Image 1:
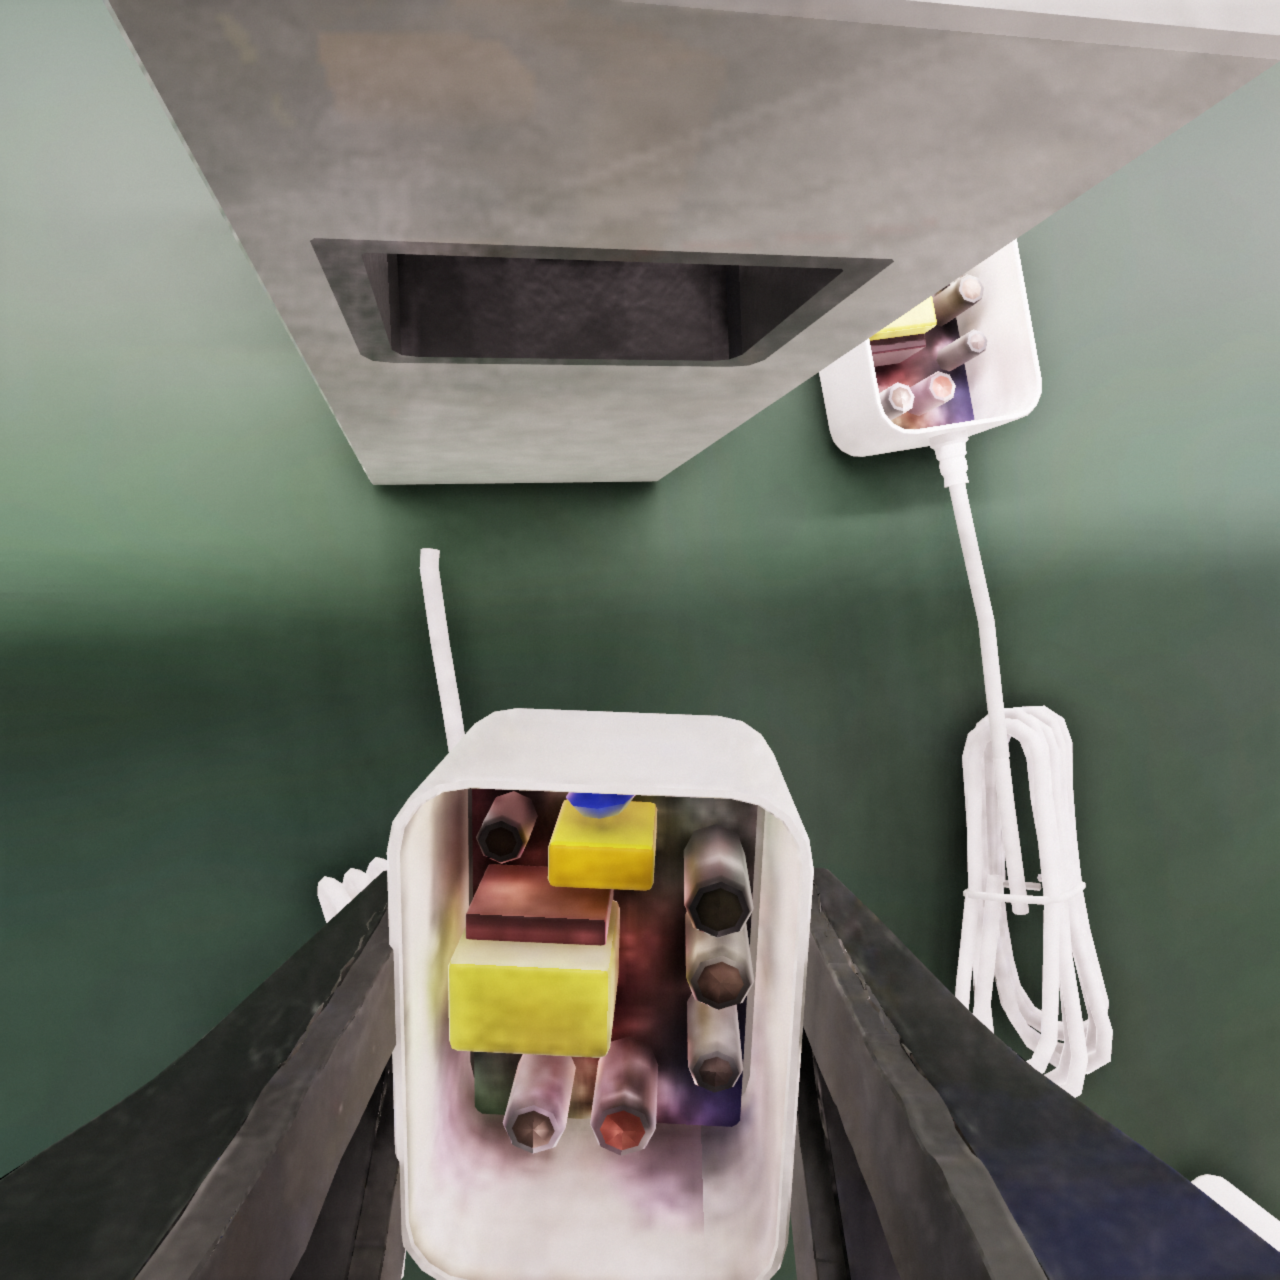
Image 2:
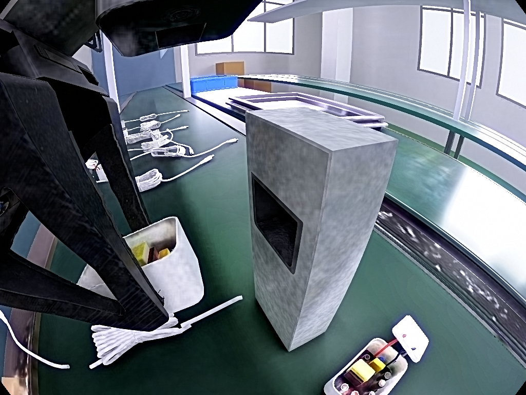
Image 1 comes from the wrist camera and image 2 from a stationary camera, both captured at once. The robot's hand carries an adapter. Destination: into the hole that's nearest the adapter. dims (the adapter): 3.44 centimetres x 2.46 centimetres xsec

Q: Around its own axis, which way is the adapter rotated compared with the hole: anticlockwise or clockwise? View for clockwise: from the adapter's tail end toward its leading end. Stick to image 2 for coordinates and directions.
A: anticlockwise
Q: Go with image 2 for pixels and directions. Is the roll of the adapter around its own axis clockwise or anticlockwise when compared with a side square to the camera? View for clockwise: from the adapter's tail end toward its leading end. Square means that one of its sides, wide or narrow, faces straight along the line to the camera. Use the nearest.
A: clockwise
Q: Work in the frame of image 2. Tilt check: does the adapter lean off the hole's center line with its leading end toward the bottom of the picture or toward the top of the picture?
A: up
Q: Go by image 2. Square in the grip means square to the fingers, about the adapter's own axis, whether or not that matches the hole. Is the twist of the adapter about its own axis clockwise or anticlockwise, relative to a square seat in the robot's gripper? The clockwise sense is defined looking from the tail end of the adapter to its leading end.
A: anticlockwise
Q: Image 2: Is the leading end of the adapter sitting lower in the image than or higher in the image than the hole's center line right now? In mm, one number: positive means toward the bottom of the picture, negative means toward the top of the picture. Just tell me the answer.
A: +1.8
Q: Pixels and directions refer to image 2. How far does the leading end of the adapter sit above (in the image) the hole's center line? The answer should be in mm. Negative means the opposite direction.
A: -1.8
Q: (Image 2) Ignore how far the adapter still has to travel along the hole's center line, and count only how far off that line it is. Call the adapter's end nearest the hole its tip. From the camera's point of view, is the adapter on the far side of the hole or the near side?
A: The far side
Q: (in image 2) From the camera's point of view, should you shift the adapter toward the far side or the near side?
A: The near side
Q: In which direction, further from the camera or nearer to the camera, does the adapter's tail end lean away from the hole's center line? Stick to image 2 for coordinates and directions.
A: further
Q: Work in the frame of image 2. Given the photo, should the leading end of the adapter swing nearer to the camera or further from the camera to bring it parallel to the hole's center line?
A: further
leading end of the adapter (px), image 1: (610,735)
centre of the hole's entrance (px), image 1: (589,317)
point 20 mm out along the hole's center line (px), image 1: (598,545)
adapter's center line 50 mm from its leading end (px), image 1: (600,1208)
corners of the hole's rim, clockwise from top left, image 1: (362,252), (845,269), (742,361), (386,356)
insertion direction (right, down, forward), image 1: [-0.04, -1.00, -0.03]
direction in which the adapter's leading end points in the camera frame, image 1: [0.03, -0.98, -0.20]
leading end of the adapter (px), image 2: (191,253)
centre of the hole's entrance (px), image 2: (272,222)
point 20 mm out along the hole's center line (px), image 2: (229,236)
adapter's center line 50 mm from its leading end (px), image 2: (96,291)
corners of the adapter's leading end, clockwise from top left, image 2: (177,214), (199,256), (209,295), (179,247)
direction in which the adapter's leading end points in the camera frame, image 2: [0.89, -0.39, 0.24]
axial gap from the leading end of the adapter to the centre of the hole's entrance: 37.1 mm
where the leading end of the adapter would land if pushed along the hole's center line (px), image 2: (272,226)
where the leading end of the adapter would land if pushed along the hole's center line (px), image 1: (593,324)
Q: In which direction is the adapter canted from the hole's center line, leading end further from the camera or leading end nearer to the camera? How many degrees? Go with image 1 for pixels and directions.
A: nearer, 10°
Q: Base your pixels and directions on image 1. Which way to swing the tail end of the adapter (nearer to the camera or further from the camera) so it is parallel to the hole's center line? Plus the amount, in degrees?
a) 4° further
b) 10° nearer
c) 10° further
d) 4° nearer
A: b
